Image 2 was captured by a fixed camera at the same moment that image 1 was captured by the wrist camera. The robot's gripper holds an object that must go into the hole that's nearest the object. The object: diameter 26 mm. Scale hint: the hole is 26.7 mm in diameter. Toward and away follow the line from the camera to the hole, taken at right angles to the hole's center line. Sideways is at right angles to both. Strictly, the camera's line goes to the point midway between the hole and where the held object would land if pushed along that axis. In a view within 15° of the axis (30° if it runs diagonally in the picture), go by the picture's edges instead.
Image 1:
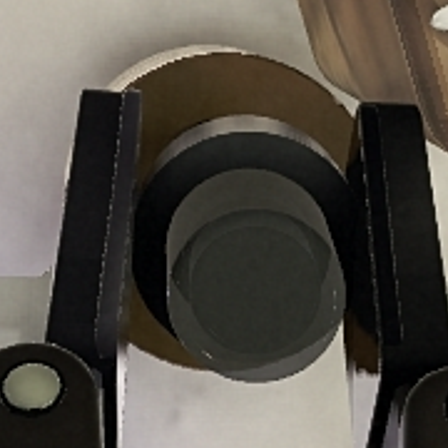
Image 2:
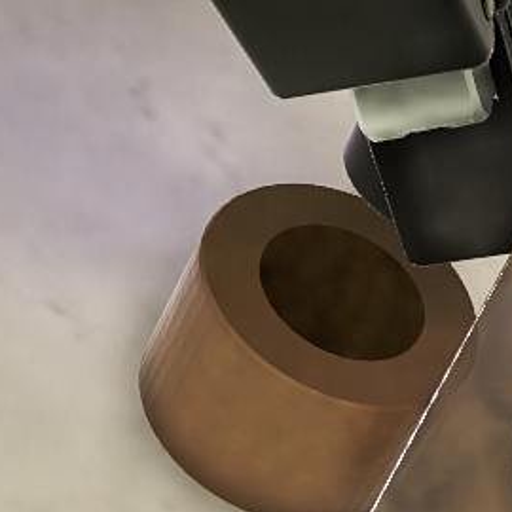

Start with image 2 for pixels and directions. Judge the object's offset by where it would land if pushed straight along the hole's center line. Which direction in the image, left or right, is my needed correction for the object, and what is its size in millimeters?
Left, 2.8 mm
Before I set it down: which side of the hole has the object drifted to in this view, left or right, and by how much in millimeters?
Right, 2.8 millimeters
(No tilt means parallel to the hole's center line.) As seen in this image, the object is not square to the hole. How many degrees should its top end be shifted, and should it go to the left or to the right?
3 degrees, to the right
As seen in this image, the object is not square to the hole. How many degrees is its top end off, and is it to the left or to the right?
3 degrees, to the left
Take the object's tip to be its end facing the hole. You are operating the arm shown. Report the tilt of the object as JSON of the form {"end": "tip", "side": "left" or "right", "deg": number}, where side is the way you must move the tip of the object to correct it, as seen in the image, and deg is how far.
{"end": "tip", "side": "left", "deg": 3}
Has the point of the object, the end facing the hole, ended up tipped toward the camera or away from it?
Toward the camera
